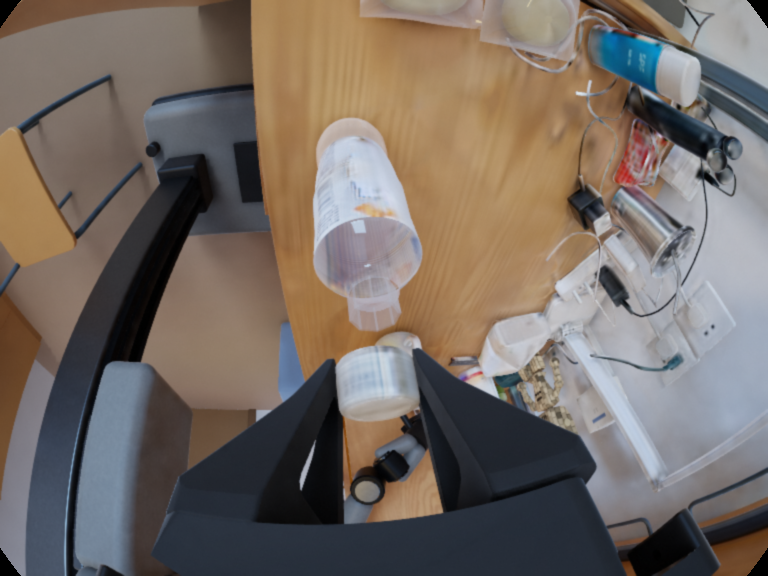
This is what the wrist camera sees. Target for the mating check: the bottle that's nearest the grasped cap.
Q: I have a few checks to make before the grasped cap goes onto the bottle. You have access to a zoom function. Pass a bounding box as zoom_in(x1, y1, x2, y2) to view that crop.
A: zoom_in(260, 180, 490, 410)
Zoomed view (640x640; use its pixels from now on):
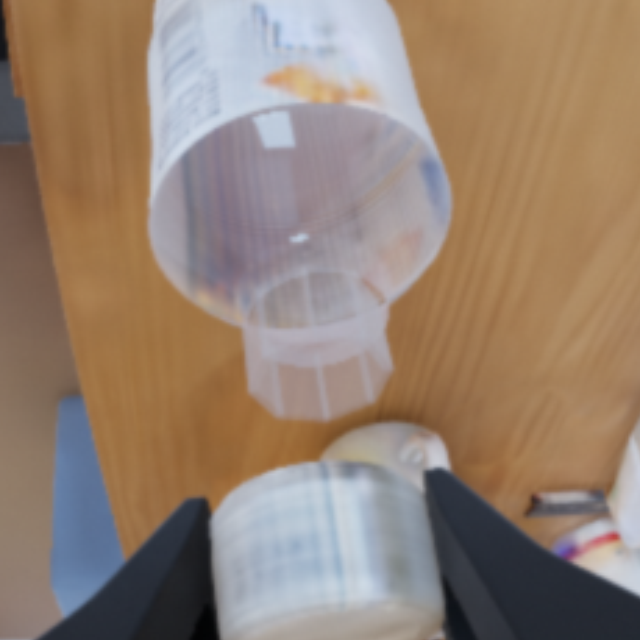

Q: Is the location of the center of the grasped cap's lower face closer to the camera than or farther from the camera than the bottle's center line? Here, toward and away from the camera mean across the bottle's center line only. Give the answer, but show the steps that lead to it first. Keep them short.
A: Leading end at (316,507), bottle at (321,381)
Gap along the axis ≈ 29.4 mm
Pushed straight on, it lands at (292,342)
Its miss has a component of 43.2 px closer to the camera
Scale that way ≈ 3.85 px/mm
Offset = 43.2 / 3.85 = 11.2 mm
So: Closer

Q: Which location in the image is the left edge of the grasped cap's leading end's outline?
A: (218,521)

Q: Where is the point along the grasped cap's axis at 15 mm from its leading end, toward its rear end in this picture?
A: (331,610)

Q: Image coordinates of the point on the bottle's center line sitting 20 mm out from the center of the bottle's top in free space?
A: (338,485)

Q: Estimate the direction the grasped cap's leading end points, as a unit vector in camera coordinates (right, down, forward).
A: [-0.14, -0.75, 0.64]

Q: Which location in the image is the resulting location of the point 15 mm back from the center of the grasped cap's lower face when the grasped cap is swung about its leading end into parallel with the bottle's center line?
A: (331,608)
